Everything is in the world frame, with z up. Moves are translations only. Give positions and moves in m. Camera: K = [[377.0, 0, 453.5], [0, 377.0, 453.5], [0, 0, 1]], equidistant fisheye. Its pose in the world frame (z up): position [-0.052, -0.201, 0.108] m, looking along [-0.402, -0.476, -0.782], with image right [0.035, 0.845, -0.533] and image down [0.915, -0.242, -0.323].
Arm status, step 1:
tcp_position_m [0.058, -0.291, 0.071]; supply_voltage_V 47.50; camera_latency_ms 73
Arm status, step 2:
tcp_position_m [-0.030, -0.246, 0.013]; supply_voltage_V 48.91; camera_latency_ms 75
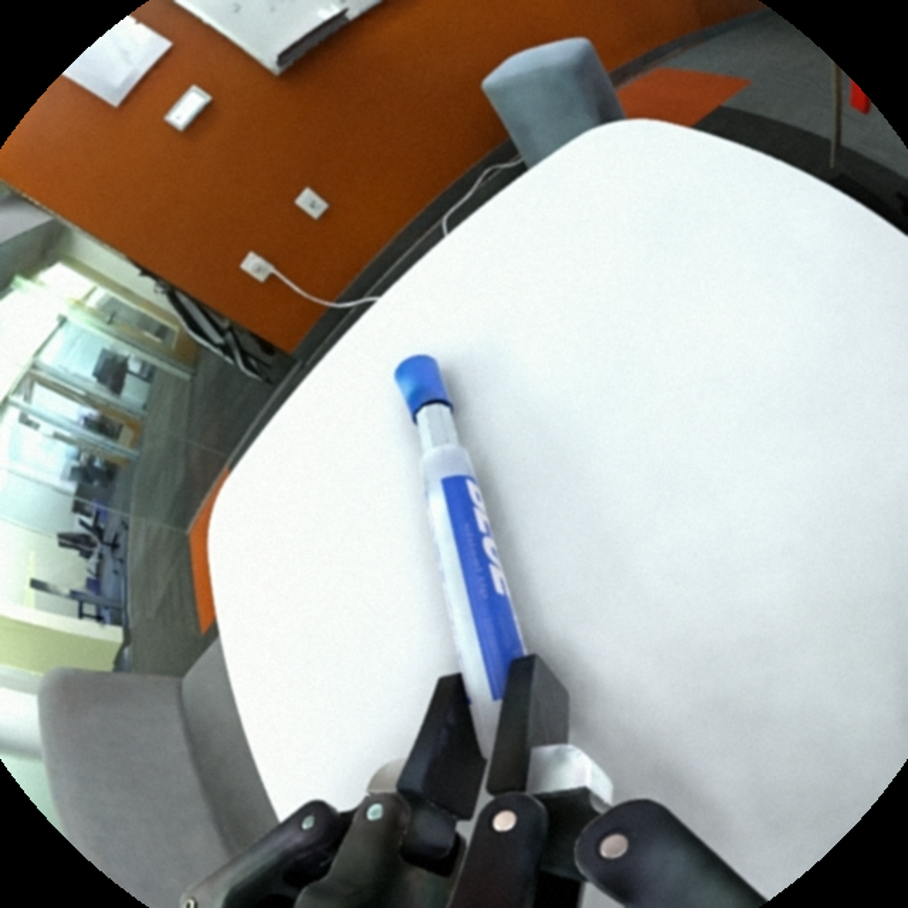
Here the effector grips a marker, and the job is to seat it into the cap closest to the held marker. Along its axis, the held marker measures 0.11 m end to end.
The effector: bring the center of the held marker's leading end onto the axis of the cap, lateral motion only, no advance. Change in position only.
[0.000, -0.001, -0.001]
